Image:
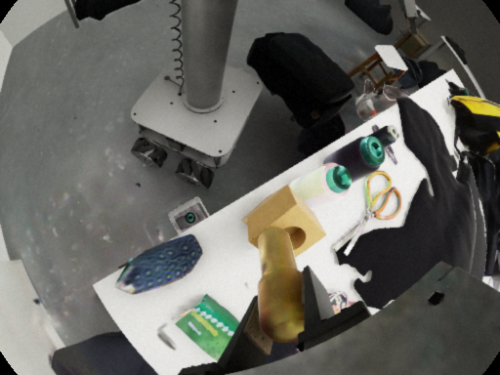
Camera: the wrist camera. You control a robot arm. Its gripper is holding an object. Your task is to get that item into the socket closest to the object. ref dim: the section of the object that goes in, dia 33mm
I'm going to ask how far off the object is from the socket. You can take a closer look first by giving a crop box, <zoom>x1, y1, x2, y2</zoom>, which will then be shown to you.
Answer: <zoom>180, 175, 380, 375</zoom>
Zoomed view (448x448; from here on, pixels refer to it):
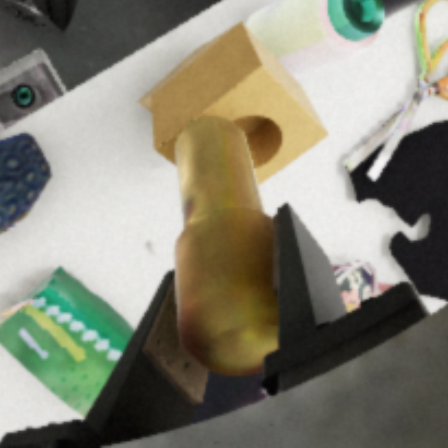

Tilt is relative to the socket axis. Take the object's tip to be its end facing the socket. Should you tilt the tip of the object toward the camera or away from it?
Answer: toward

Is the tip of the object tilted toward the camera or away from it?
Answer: away

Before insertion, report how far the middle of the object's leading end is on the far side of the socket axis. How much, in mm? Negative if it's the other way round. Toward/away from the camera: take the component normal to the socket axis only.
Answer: -9.8

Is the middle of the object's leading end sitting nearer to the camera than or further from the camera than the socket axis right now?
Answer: Nearer

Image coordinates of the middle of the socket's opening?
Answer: (248, 144)

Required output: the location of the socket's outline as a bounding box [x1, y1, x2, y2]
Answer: [212, 115, 282, 170]

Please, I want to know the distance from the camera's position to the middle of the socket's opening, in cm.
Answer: 22.6 cm

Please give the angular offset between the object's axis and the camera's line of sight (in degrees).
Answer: 30

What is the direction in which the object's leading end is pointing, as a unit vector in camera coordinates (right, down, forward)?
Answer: [0.02, -0.25, 0.97]

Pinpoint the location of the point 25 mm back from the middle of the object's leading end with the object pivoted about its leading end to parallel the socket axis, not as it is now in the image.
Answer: (218, 183)

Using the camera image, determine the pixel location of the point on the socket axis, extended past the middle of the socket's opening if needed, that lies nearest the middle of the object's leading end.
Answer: (250, 151)

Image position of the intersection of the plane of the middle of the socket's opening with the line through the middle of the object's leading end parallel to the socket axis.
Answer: (209, 138)
